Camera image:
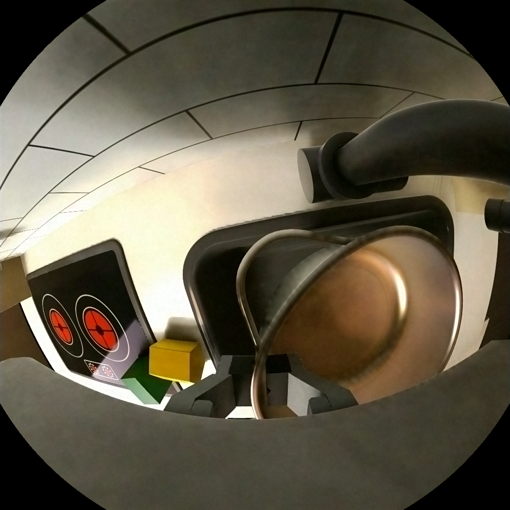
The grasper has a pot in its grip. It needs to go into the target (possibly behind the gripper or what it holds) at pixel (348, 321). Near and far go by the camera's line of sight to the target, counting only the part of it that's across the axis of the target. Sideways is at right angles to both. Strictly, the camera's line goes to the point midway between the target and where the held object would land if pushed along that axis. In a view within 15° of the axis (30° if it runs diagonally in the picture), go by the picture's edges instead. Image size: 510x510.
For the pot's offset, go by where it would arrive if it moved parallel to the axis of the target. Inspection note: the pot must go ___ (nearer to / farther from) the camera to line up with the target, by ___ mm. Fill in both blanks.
Farther from, 21.9 mm

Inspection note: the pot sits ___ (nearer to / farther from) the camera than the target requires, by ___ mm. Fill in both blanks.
Nearer to, 21.9 mm

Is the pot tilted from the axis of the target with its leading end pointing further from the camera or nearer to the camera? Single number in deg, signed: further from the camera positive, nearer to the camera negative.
3

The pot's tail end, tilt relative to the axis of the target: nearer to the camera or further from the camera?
Nearer

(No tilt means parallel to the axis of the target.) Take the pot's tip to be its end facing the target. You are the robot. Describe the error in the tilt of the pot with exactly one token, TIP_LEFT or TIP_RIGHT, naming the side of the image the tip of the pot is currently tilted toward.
TIP_LEFT
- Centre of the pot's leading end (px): (340, 325)
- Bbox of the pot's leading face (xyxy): [270, 254, 393, 381]
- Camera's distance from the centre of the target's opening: 17.2 cm
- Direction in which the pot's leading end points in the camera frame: [-0.06, -0.07, 1.00]
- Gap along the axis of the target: 26.4 mm
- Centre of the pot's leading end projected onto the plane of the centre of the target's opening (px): (330, 307)
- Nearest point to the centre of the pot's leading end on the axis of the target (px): (359, 340)
